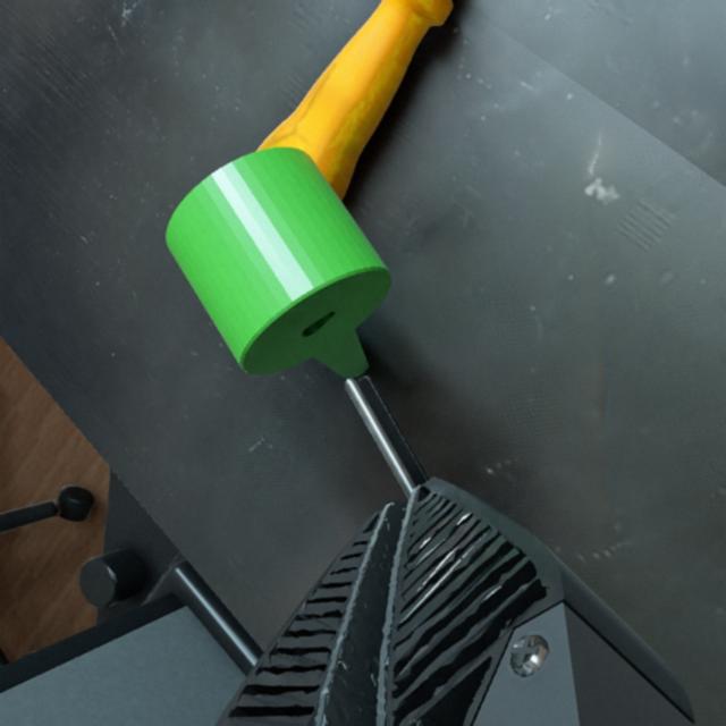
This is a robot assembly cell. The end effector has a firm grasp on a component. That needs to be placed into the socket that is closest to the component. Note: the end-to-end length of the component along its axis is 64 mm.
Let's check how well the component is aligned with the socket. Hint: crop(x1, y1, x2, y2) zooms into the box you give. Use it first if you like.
crop(230, 240, 500, 510)
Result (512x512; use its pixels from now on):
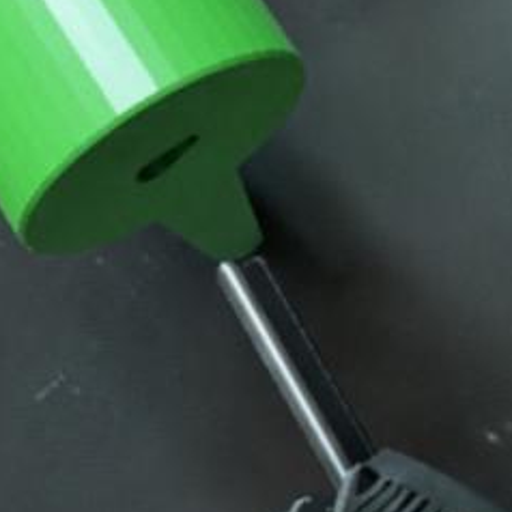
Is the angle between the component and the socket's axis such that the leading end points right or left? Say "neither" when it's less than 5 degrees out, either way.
neither
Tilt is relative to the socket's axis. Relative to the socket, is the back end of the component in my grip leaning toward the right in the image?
No
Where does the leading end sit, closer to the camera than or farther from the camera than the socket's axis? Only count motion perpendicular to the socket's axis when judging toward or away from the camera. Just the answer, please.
Closer
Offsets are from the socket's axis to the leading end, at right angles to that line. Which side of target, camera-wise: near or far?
Near.
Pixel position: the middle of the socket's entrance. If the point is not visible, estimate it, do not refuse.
(168, 160)
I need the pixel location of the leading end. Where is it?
(234, 258)
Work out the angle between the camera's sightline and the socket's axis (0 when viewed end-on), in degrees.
71.9 degrees
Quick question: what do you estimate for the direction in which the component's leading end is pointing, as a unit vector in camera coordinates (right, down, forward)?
[-0.48, -0.84, 0.24]
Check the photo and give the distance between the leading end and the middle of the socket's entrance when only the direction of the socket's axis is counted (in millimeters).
15.2 mm
